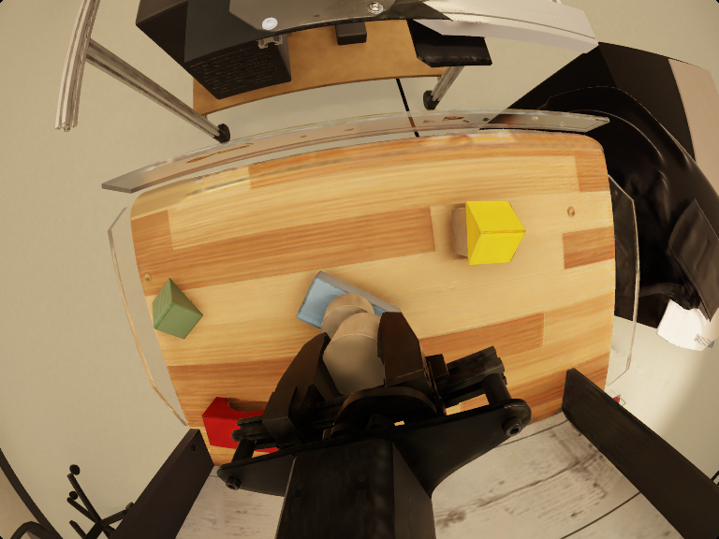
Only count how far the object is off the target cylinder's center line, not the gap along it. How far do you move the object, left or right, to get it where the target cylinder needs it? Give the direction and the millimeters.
8 mm left

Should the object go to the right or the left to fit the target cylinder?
It should go to the left.

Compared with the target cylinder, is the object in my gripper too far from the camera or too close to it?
It's too far from the camera.

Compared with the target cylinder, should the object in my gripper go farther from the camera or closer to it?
It should go closer to the camera.

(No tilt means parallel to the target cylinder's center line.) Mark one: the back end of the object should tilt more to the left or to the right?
right

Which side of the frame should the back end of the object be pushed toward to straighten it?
Right

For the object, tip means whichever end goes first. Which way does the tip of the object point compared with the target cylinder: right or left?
Right
